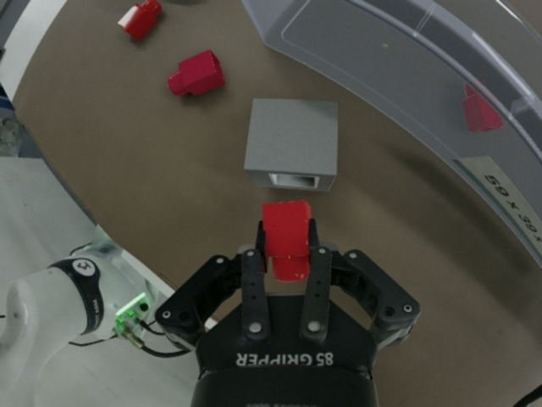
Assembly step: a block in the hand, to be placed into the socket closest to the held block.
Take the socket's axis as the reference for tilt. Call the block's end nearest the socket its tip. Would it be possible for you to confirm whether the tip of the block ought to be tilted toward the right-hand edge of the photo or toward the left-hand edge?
It ought to be tilted toward the right-hand edge.
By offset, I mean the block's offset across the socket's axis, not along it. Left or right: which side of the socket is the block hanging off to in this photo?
left
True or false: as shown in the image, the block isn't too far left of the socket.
False
